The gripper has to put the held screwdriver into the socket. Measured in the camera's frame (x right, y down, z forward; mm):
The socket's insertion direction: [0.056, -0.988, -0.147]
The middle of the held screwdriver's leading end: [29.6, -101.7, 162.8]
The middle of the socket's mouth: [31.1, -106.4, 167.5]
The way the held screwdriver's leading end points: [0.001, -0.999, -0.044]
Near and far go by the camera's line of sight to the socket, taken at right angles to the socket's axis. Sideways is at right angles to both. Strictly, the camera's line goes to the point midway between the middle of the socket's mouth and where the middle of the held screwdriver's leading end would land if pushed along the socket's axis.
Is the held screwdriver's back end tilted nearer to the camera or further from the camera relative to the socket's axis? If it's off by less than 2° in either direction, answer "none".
Nearer
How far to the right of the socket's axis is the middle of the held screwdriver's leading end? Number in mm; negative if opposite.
-0.5
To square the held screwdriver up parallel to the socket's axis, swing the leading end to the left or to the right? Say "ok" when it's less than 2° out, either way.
Right
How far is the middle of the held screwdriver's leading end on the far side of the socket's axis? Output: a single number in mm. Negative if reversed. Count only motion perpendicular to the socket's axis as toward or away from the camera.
-5.4
